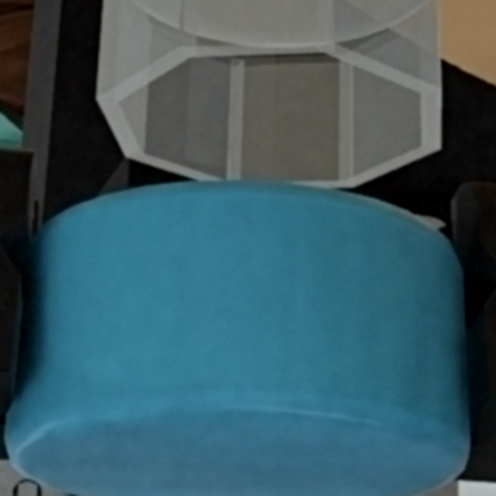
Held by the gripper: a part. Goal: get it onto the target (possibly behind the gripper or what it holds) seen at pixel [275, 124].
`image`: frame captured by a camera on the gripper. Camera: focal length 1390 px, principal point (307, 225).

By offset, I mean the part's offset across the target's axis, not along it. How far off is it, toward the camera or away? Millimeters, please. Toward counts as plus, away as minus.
-2.5 mm
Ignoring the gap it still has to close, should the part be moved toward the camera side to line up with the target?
Yes
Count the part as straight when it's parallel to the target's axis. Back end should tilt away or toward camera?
away
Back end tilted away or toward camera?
toward
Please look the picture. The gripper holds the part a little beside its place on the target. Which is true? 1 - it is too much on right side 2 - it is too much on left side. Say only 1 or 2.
2
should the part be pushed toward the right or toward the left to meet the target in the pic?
toward the right
